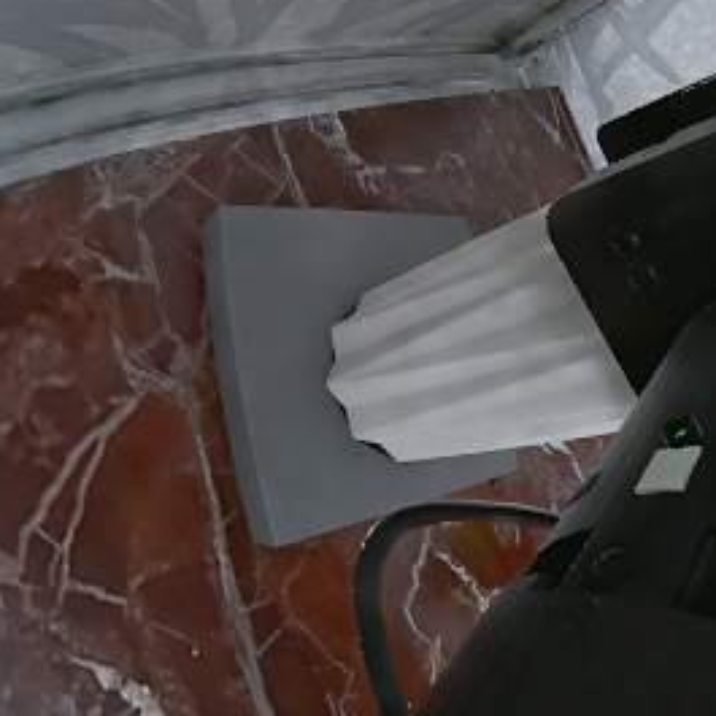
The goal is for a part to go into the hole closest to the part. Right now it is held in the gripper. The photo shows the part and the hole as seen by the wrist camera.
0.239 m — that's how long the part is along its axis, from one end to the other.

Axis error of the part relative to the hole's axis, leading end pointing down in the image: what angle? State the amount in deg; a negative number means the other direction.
0.9

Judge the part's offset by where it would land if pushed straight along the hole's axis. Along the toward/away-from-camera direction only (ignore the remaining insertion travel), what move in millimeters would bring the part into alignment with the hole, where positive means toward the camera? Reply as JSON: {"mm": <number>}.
{"mm": -8.6}

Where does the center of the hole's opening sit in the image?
(408, 373)

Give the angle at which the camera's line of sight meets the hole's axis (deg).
35.7 deg

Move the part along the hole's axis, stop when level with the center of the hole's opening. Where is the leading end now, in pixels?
(393, 376)
